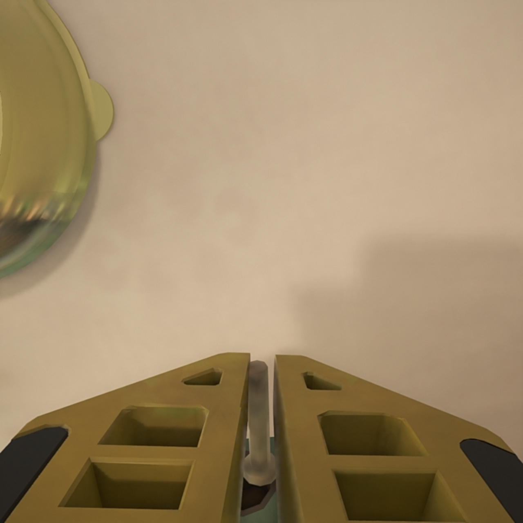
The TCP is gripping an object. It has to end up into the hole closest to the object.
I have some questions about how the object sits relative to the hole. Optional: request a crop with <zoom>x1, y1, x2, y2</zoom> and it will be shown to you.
<zoom>100, 263, 360, 523</zoom>
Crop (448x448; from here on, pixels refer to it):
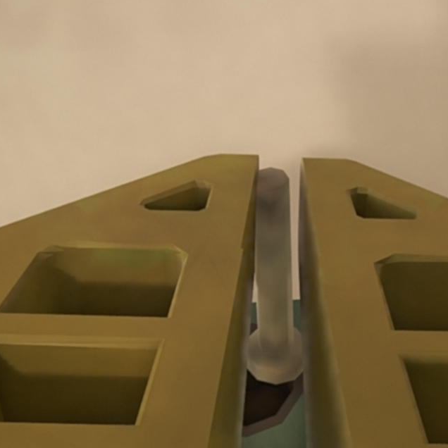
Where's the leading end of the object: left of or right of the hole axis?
right
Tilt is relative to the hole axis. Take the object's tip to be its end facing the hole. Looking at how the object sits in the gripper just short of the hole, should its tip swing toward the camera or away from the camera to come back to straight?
Its tip should swing 17° away from the camera.
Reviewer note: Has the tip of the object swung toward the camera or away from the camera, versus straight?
The tip has swung 17° toward the camera.
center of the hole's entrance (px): (247, 377)
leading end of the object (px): (276, 360)
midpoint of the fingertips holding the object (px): (274, 194)
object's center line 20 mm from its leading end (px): (271, 210)
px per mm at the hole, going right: 9.1
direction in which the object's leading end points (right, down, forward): [0.03, 0.91, 0.42]
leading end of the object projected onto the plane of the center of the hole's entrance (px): (280, 375)
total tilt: 20 degrees
